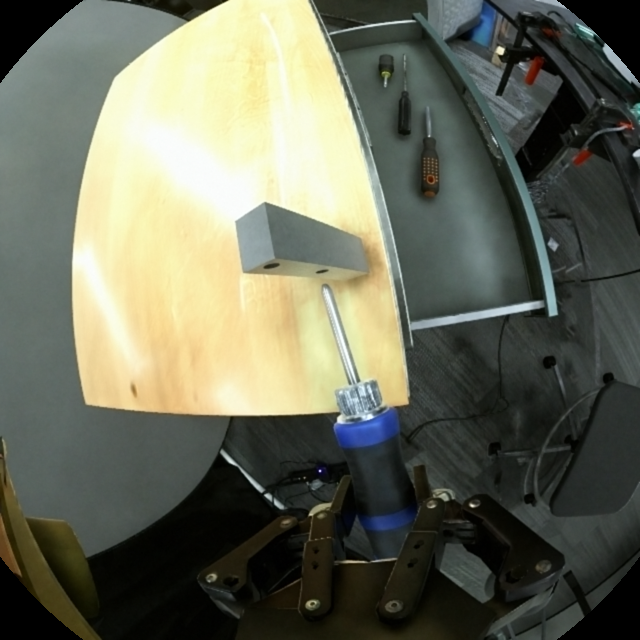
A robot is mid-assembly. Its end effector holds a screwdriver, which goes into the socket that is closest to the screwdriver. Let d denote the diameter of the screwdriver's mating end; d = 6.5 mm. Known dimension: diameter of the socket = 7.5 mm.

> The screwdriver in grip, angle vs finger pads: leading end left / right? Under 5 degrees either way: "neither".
neither

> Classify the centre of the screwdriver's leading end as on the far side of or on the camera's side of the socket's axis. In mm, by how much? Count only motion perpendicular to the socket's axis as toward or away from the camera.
Unclear from this view: somewhere between 0.0 mm and 11.0 mm to the far side. I'd look again from closer, or from another side.

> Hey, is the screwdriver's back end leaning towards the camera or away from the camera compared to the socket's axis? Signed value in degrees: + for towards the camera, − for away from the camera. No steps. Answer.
6.7

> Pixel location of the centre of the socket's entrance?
(322, 271)

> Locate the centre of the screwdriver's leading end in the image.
(324, 284)

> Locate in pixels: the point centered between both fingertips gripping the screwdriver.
(386, 483)

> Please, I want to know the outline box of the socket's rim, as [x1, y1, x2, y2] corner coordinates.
[315, 269, 328, 273]

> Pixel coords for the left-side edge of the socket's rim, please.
(315, 272)

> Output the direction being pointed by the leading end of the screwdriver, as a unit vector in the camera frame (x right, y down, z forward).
[-0.27, -0.95, 0.16]

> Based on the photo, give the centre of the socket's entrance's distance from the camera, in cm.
15.4 cm

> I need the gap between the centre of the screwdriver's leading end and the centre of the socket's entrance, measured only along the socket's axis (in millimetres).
7.1 mm

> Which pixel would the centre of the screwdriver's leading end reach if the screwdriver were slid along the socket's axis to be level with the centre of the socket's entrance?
(321, 272)

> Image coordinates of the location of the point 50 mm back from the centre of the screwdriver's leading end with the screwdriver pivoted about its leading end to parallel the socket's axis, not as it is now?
(343, 371)
